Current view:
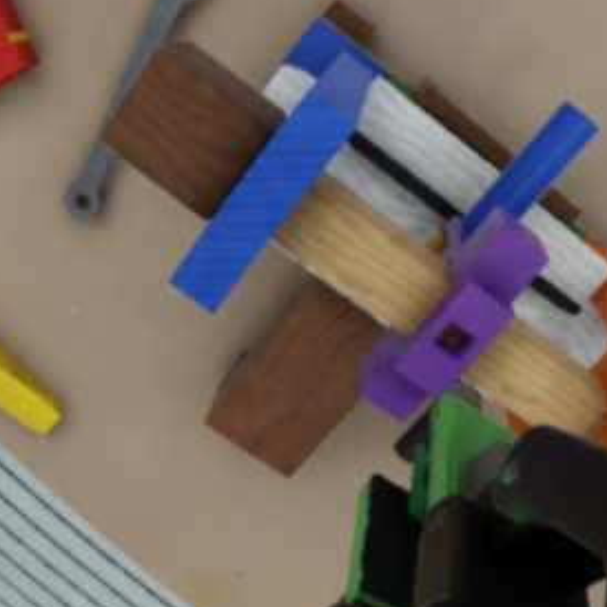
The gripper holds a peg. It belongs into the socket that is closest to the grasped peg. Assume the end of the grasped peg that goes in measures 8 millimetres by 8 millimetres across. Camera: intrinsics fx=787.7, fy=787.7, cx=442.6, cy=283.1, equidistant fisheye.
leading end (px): [460, 390]
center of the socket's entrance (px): [453, 342]
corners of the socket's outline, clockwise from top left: [451, 322], [475, 339], [455, 361], [431, 344]
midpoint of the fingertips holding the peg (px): [444, 460]
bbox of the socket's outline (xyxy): [431, 322, 475, 361]
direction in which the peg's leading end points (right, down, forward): [0.03, -0.38, 0.92]
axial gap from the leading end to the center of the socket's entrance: 30.0 mm
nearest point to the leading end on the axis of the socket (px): [460, 391]
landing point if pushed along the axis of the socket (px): [453, 341]
